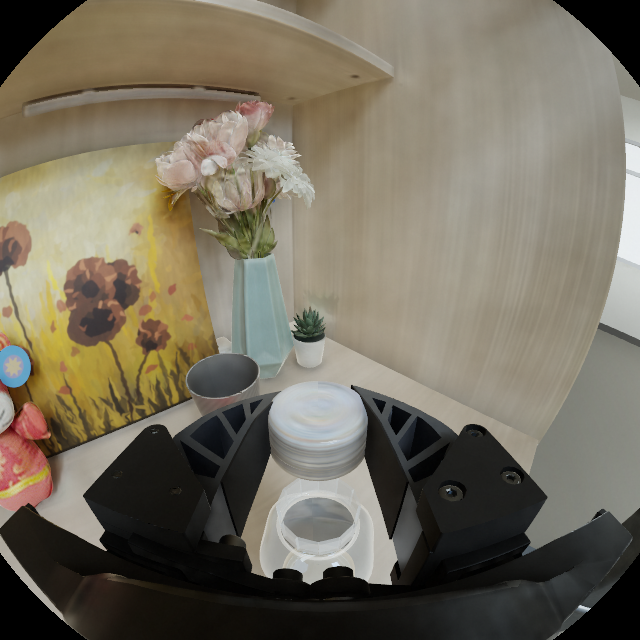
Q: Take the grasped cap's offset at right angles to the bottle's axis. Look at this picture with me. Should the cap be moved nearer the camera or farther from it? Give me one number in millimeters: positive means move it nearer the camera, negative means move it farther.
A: +22 mm
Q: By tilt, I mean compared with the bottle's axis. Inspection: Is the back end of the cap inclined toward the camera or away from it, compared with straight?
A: The back end is inclined 5° away from the camera.
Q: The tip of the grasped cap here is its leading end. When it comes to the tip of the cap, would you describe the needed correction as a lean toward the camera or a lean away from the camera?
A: Away
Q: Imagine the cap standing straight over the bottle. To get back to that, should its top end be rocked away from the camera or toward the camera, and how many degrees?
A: Toward the camera, 5 degrees.
